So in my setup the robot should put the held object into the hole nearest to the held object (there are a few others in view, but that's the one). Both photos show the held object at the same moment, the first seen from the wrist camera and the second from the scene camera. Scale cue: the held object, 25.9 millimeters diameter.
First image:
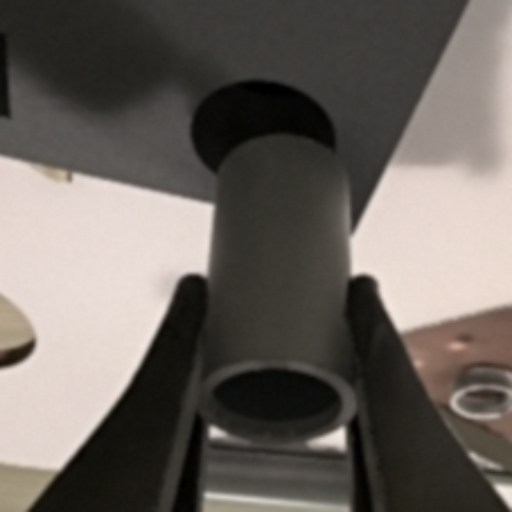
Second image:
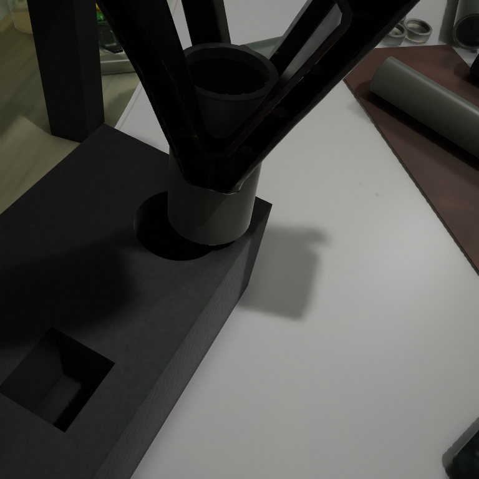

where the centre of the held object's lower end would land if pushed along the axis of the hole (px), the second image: (208, 221)

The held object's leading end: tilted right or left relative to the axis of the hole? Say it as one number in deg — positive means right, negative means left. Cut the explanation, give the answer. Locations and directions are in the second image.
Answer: 1.6

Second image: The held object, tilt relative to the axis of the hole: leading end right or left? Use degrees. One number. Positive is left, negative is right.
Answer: -1.6
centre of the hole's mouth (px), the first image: (262, 140)

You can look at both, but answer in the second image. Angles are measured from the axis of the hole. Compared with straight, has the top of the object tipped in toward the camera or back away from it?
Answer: It has tipped 4.1 degrees back away from the camera.
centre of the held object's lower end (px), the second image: (209, 214)

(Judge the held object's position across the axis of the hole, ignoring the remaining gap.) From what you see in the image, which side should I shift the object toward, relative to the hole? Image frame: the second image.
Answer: The left

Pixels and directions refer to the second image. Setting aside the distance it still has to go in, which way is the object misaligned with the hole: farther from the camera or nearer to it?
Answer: Farther

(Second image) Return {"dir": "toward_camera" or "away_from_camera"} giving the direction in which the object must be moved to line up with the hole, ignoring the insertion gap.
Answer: {"dir": "toward_camera"}
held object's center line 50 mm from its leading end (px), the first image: (275, 404)
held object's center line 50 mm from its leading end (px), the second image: (225, 70)
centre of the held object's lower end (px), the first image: (282, 185)
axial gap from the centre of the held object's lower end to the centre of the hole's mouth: 3.5 mm
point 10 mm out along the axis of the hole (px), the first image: (257, 177)
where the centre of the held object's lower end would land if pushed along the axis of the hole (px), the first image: (283, 173)
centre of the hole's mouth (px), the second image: (179, 223)
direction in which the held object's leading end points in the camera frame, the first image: [0.03, -0.80, 0.60]
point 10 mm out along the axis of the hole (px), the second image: (181, 202)
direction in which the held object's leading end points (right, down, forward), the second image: [-0.12, 0.66, 0.74]

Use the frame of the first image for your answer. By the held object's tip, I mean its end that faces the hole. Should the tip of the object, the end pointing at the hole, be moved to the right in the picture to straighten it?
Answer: Yes

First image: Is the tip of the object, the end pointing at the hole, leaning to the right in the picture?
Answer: No

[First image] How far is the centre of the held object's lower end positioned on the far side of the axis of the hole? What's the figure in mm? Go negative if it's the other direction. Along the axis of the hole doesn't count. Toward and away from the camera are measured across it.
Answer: 7.8

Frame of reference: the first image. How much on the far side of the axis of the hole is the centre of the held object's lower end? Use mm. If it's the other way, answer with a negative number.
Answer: 7.8

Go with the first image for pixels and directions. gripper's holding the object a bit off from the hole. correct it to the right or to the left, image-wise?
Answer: to the left

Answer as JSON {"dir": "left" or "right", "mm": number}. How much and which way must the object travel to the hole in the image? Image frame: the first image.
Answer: {"dir": "left", "mm": 4.9}
